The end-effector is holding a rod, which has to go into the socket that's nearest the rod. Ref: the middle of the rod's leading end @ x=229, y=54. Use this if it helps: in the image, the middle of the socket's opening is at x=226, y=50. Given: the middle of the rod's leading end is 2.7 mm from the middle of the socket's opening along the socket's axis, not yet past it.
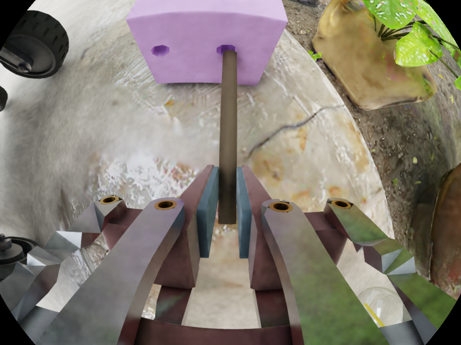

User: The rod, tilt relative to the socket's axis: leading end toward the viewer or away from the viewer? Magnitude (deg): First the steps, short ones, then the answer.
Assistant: If it were straight, the rod would be seen about 48° from end-on
It's seen about 43° from end-on
Its rear end leans 48 - 43 = 5° toward the viewer, so its leading end points away from the viewer
Final answer: away, 5 deg
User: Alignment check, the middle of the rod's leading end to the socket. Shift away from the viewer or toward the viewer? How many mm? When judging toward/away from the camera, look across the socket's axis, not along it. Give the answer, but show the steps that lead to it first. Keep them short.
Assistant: Leading end at x=229, y=54, socket at x=226, y=50
Gap along the axis ≈ 2.7 mm
Pushed straight in, it lands at x=229, y=51
Its miss has a component of 1.4 px away from the viewer
Scale that way ≈ 0.74 px/mm
Offset = 1.4 / 0.74 = 1.9 mm
Final answer: toward, 1.9 mm
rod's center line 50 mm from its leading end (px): x=228, y=101
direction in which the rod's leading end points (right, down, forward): [0.01, -0.99, 0.15]
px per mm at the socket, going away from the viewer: 0.7
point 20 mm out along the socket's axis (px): x=225, y=67
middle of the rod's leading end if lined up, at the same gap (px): x=226, y=52
